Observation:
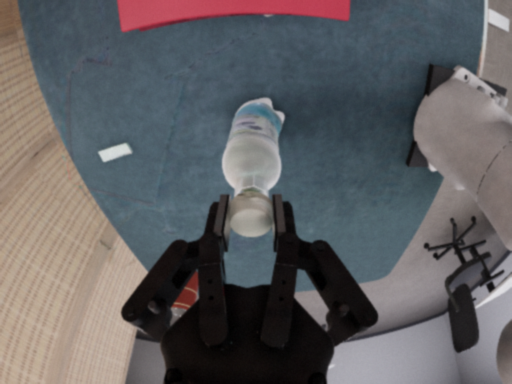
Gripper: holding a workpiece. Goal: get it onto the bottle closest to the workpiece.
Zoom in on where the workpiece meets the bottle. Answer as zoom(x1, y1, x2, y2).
zoom(210, 150, 310, 250)
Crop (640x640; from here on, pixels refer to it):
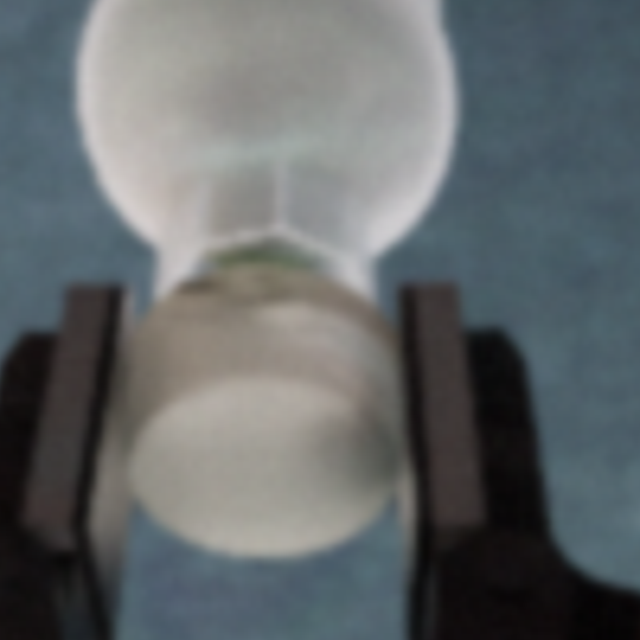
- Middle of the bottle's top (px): (267, 309)
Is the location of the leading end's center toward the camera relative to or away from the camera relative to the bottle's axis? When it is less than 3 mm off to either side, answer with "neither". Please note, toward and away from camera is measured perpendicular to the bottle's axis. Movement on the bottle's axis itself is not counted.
neither
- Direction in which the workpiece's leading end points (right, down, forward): [0.02, -0.66, 0.75]
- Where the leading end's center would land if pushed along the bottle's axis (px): (267, 321)
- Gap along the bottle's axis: 7.6 mm
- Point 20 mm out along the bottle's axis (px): (262, 432)
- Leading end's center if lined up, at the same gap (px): (265, 354)
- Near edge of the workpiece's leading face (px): (270, 264)
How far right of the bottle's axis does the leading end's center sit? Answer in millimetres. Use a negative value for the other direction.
+0.1
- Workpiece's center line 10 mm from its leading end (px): (263, 429)
